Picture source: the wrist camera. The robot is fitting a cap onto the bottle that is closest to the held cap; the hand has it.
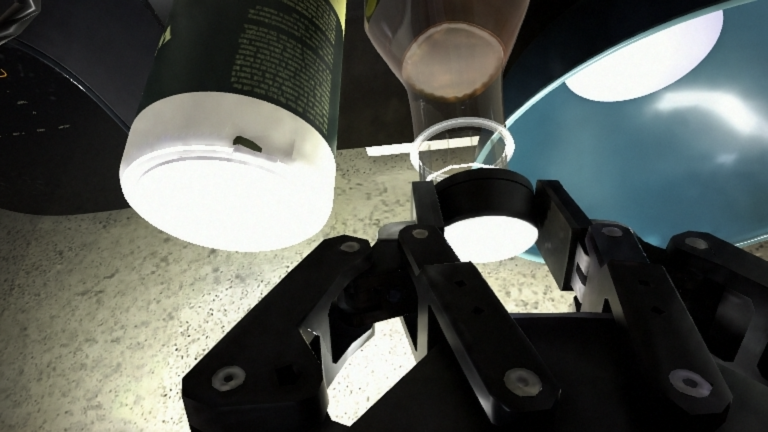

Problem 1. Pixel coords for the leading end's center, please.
[478, 197]

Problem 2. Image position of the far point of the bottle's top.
[467, 211]

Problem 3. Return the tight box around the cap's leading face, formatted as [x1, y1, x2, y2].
[425, 166, 533, 223]

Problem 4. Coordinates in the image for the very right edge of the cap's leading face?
[533, 190]

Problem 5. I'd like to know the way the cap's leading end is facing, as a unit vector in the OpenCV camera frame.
[-0.01, -0.86, 0.51]

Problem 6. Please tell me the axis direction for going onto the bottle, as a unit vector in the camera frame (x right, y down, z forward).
[0.00, -0.87, 0.50]

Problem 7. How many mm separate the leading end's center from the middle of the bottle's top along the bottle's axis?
3.0 mm

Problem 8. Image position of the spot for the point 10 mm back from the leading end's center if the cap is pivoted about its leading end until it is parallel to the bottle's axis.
[481, 221]

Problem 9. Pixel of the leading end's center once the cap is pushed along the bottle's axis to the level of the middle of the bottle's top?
[477, 190]

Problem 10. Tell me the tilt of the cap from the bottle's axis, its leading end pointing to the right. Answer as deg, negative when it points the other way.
-1

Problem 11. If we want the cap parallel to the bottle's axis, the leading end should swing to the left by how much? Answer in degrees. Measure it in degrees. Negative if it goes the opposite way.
-1

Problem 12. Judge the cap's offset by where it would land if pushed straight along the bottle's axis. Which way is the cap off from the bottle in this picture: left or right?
right

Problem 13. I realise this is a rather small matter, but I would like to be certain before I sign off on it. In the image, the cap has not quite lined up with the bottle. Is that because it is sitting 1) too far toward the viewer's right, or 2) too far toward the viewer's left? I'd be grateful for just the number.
1

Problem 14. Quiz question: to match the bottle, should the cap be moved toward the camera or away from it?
Toward it

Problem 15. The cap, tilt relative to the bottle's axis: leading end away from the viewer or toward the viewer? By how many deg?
1° away
